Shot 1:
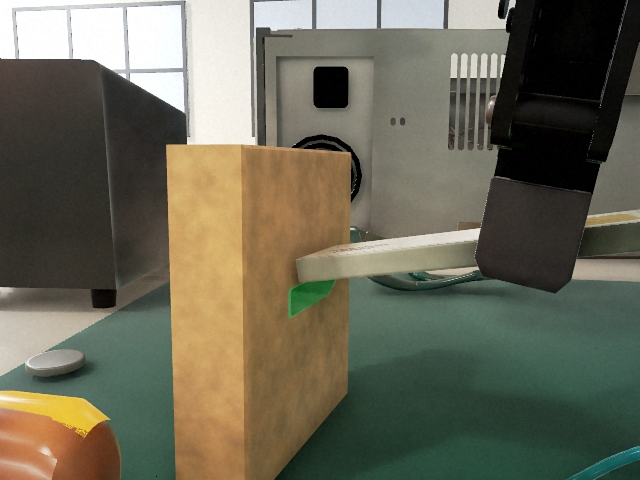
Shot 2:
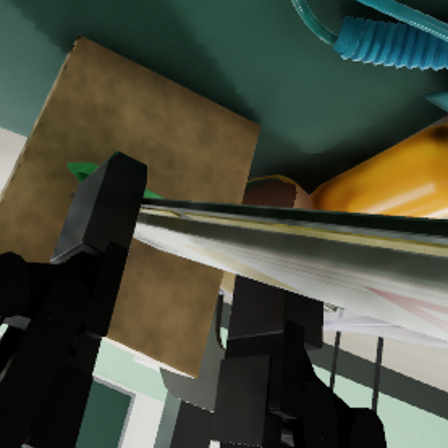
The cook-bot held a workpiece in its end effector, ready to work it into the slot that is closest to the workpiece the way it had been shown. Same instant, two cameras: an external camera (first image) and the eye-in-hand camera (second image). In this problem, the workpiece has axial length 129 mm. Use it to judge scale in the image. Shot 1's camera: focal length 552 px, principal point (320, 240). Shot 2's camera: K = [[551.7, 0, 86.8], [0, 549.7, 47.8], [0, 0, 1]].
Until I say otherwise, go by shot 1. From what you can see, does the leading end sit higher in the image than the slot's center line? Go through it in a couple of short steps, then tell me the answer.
Leading end at (321, 261), slot at (314, 290)
Gap along the axis ≈ 2.5 mm
Pushed straight in, it lands at (312, 260)
Its miss has a component of 29.1 px up in the image
Scale that way ≈ 3.68 px/mm
Offset = 29.1 / 3.68 = 7.9 mm
So: yes

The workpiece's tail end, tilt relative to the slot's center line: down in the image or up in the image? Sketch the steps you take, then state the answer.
Leading end at (321, 261)
50 mm back along its center line: (517, 240)
If it were straight, that would be at (518, 276)
The difference has a component of 34.9 px up in the image
At about 4.28 px/mm, that's 34.9 / 4.28 = 8.2 mm
Its tail end leans asin(8.2 / 50) = 9° that way, so its leading end points down in the image
So: up

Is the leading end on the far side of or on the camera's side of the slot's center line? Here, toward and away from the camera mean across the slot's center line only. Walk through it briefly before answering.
Shot 1: leading end at (321, 261), slot at (314, 290)
Shot 2: leading end at (117, 217), slot at (119, 189)
Let g be the gap along the axis, d the offset away from shot 1's camera, and s the offset downward in shot 1
s ≈ -7.9 mm
In shot 1 it looks 0.9 mm out along the axis: 0.93 g + 0.36 d + 0.01 s = 0.9
In shot 2 it looks 6.7 mm across the axis (down is positive): -0.89 d - 0.46 s = 6.7
Solving: g = 2.4 mm, d = -3.4 mm
So: camera's side

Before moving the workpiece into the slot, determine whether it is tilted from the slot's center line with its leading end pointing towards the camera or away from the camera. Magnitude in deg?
away, 4°

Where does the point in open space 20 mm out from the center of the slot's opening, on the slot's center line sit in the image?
(385, 297)

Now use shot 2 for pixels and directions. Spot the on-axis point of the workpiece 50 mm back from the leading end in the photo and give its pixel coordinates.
(187, 232)

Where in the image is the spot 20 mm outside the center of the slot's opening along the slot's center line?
(143, 176)

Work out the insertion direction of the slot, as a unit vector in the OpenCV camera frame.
[-0.27, 0.40, 0.88]

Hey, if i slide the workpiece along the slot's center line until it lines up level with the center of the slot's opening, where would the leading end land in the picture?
(114, 218)
